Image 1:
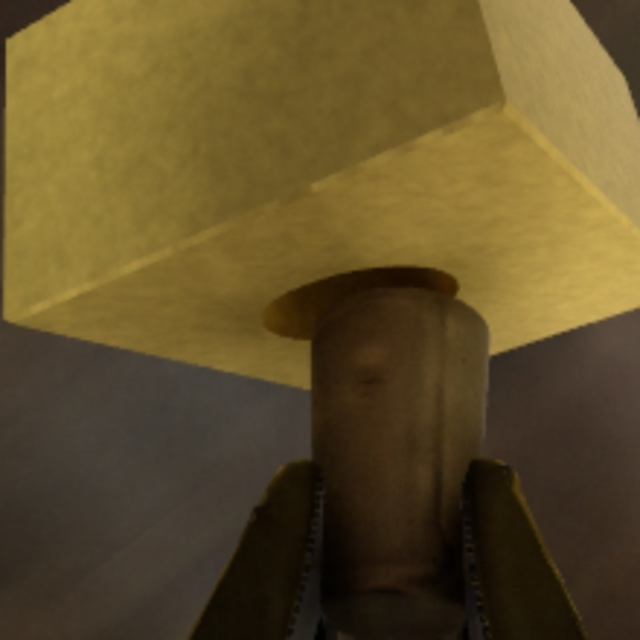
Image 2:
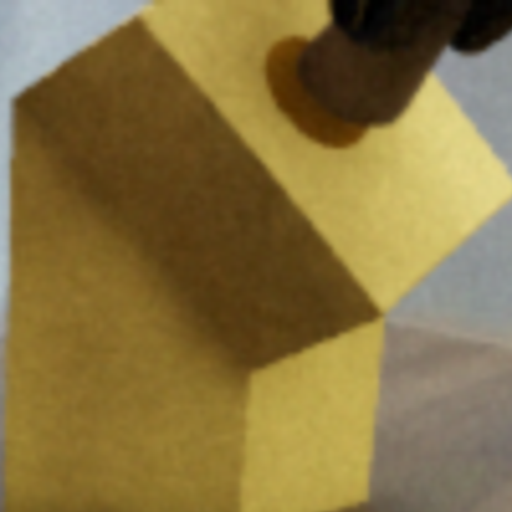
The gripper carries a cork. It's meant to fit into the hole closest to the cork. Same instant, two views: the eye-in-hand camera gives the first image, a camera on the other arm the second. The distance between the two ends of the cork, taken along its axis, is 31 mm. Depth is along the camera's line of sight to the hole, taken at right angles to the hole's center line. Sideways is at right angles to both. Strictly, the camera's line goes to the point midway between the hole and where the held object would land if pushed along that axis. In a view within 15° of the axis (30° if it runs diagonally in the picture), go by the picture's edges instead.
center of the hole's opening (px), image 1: [361, 306]
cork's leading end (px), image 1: [400, 336]
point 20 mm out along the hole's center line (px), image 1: [391, 479]
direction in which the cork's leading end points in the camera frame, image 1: [0.02, -0.75, 0.66]
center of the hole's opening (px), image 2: [318, 92]
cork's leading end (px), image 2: [351, 85]
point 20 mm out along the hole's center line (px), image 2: [397, 51]
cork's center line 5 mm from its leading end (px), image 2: [363, 69]
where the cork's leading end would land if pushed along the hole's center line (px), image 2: [334, 93]
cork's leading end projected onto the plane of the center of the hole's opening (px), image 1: [393, 300]
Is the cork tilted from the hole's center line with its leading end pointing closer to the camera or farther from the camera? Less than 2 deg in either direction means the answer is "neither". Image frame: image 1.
farther
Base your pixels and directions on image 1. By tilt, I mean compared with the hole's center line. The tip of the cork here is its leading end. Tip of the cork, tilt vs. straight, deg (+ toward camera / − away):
-15°
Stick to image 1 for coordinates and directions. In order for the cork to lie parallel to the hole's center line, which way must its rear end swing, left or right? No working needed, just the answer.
right
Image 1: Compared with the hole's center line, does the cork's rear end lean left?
yes
